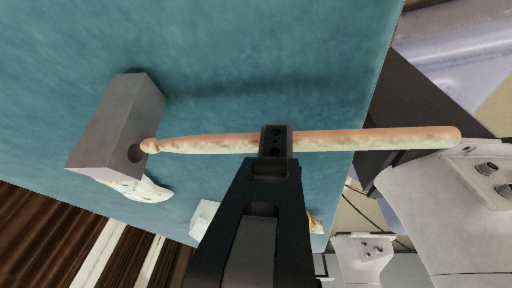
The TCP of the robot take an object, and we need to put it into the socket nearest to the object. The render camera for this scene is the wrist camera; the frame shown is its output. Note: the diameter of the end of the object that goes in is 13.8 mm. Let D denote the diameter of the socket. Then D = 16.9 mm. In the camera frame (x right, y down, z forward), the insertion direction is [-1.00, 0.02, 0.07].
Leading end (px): [141, 146]
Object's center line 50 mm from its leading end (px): [195, 144]
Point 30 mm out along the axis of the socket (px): [169, 152]
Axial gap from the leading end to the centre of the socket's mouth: 2.1 mm
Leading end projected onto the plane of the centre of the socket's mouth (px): [139, 146]
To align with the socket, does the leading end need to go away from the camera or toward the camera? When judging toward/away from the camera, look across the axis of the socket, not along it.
Toward
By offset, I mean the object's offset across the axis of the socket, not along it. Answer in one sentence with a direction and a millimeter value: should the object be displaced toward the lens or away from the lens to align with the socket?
It should be displaced 4.1 mm toward the lens.
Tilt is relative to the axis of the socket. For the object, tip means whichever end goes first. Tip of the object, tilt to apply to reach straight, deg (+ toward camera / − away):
4°
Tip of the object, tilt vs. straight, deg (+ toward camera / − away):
-4°
